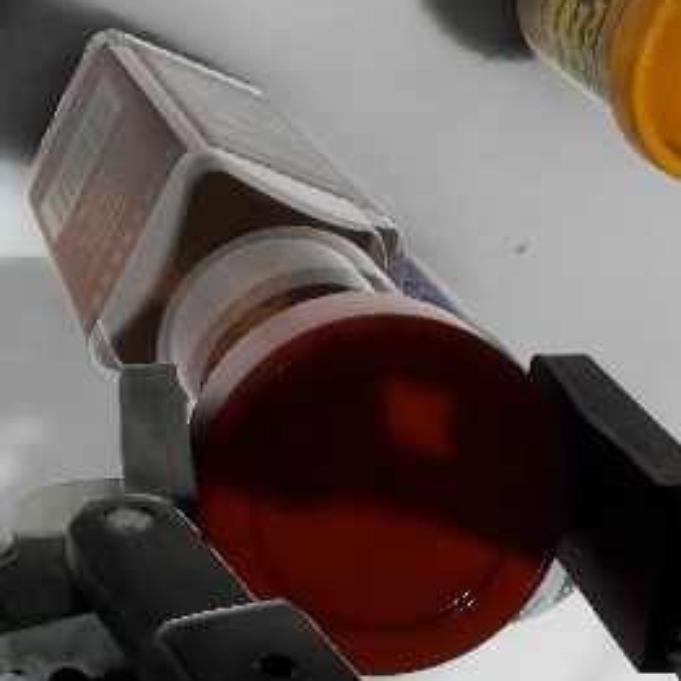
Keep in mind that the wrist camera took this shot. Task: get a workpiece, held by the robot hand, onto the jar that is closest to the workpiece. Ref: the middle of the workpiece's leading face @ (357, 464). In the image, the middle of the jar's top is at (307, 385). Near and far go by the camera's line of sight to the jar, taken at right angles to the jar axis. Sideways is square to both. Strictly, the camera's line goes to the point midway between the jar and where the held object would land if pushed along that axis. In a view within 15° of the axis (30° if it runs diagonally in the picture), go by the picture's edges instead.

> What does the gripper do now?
Tilt the workpiece's rear end 18.8° farther from the camera, pivoting on its leading end. Shift the workpiece 6.7 mm farther from the camera. Then slide it straight on.

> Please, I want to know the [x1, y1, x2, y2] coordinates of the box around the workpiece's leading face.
[183, 291, 532, 631]

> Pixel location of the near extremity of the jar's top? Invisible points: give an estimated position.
(245, 293)

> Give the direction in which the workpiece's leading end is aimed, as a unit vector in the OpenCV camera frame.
[-0.01, -0.14, 0.99]

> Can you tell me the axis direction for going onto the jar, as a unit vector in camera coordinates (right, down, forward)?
[-0.19, -0.40, 0.90]

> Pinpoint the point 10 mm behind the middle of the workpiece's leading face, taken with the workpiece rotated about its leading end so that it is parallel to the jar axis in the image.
(389, 511)

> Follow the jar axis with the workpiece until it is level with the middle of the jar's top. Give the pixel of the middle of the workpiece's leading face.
(284, 355)

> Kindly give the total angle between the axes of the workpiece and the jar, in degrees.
18.8°

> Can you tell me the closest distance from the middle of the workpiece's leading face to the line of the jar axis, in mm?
6.7 mm
